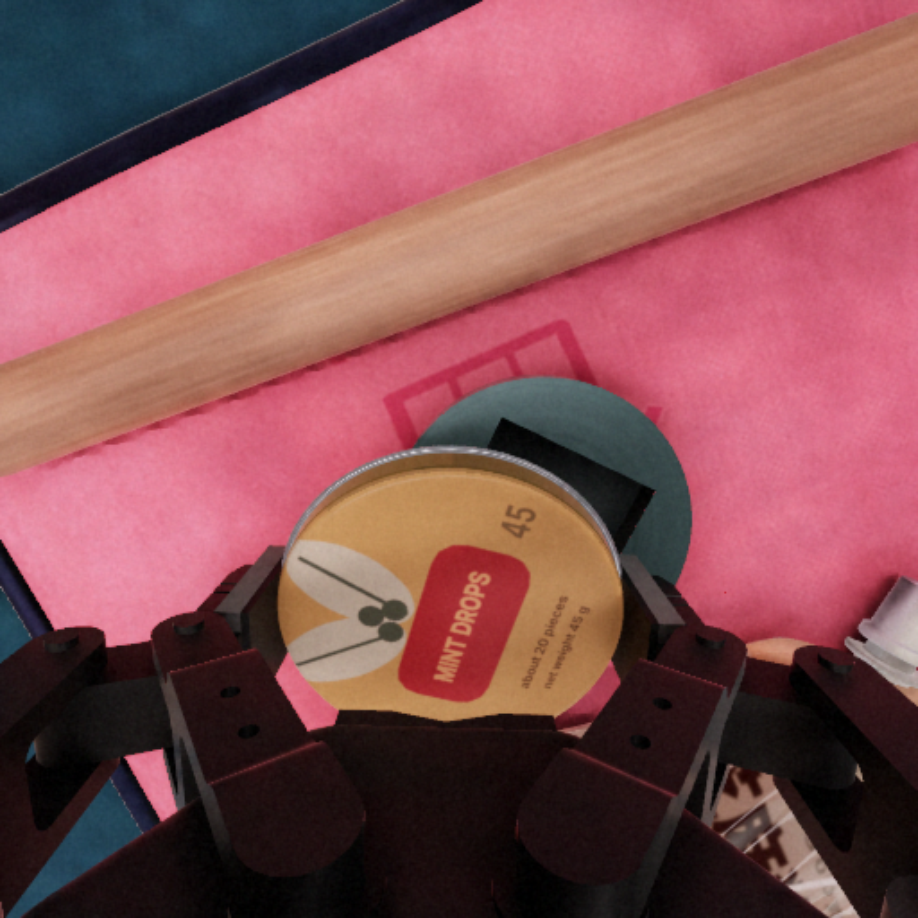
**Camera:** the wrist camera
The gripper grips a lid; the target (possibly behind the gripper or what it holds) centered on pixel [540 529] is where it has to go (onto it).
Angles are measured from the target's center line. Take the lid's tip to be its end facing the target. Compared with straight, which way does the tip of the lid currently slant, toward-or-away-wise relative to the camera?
Toward the camera
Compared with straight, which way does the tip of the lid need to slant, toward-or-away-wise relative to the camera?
Away from the camera
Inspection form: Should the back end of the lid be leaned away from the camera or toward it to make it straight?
The back end should be leaned 14° toward the camera.
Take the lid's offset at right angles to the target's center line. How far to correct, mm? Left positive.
-23 mm
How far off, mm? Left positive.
23 mm
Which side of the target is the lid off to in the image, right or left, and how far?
Left, 23 mm
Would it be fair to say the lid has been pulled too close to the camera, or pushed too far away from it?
pushed
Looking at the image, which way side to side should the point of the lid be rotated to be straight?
Left
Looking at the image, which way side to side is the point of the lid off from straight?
Right
